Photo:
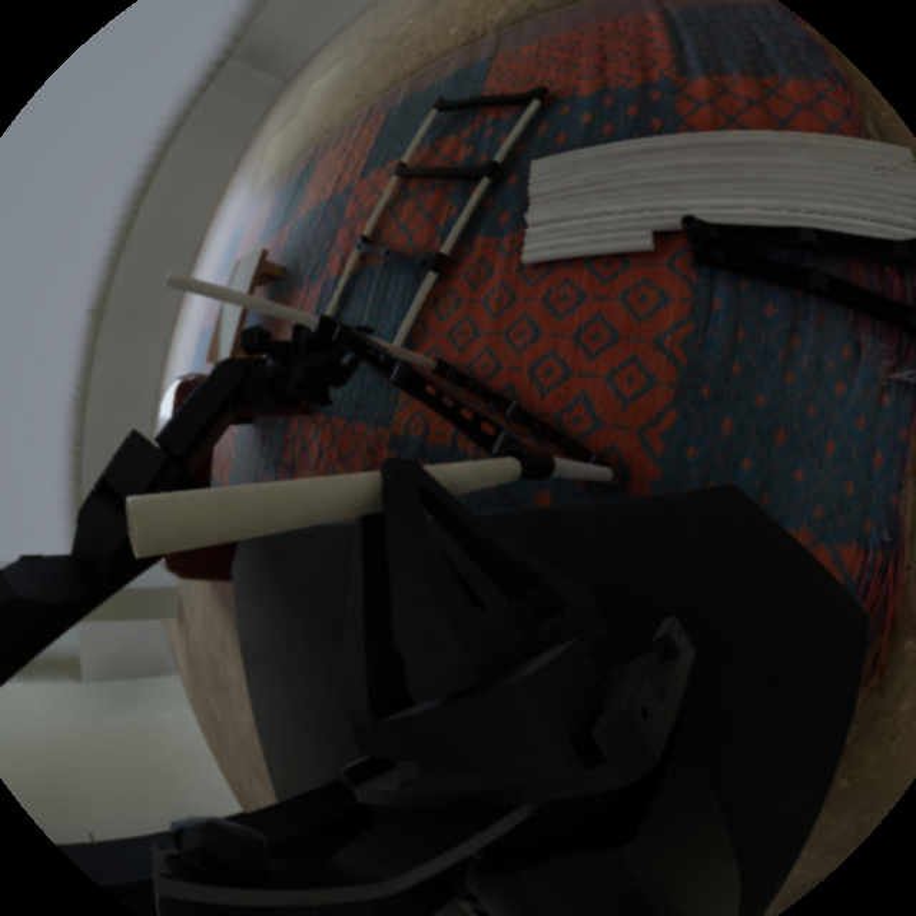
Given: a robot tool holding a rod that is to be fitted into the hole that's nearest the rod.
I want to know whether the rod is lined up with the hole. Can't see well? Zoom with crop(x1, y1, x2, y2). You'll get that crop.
crop(440, 400, 590, 550)
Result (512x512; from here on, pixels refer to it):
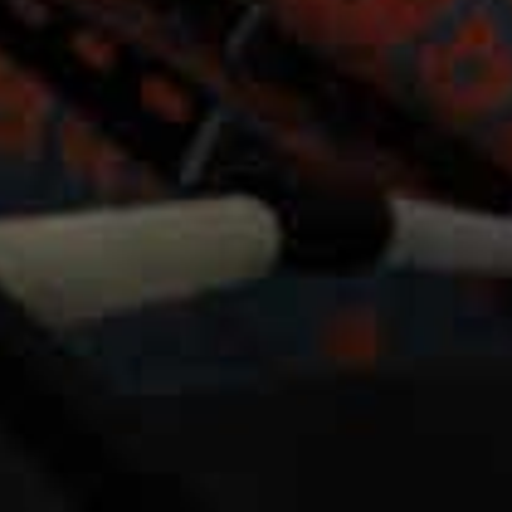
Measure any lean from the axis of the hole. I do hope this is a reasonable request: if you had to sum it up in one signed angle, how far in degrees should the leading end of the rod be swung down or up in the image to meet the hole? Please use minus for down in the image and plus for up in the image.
-7°
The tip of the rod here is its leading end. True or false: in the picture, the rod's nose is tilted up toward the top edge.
True
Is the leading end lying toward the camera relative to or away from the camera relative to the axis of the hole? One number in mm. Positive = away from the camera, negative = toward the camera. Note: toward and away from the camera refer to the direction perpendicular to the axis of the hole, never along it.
-2.4
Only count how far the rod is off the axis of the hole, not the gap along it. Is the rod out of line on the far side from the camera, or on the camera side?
On the camera side, 2.4 mm.
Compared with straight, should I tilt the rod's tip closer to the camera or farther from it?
Closer to the camera.
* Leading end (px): (242, 238)
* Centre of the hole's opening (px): (253, 211)
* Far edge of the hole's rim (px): (218, 206)
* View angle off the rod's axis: 26°
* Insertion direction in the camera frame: [0.63, 0.08, 0.77]
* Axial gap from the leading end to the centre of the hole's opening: 6.3 mm
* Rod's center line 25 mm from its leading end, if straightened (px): (151, 228)
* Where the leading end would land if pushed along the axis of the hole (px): (262, 241)
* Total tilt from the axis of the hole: 9°
